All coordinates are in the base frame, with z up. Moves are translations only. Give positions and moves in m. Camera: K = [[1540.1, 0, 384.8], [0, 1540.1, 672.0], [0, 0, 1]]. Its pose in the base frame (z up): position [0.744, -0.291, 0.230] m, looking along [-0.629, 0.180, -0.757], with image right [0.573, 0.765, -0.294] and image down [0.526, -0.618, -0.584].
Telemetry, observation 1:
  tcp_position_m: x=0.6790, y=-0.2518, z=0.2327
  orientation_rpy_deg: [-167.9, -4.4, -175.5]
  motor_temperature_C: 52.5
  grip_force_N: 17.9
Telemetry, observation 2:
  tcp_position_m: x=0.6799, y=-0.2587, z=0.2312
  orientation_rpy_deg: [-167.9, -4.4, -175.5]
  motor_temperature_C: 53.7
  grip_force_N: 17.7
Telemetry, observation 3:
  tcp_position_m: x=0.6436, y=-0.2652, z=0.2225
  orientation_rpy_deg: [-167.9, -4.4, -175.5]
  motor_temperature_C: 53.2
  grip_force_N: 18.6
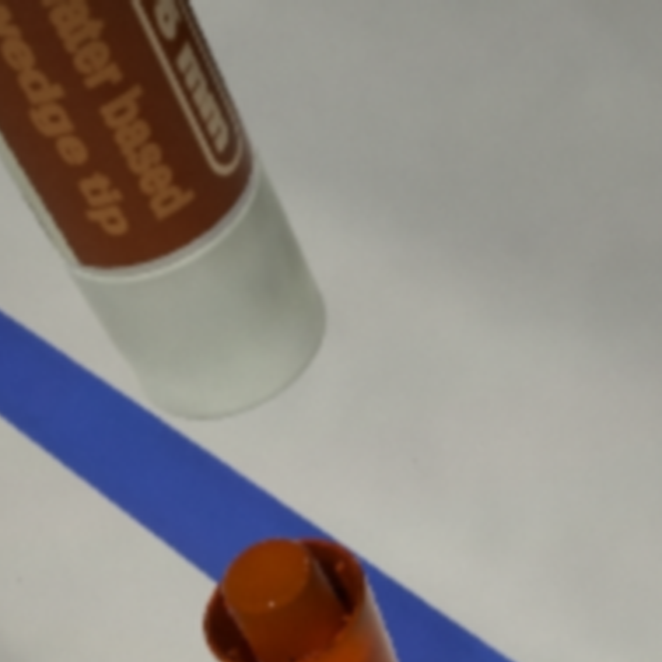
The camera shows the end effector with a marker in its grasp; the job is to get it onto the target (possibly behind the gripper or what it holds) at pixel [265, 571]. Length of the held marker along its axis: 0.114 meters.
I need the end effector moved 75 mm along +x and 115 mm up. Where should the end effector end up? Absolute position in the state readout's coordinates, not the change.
x=0.7186, y=-0.2652, z=0.3375

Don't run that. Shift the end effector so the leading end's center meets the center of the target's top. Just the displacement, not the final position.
x=-0.0055, y=-0.0060, z=-0.0295
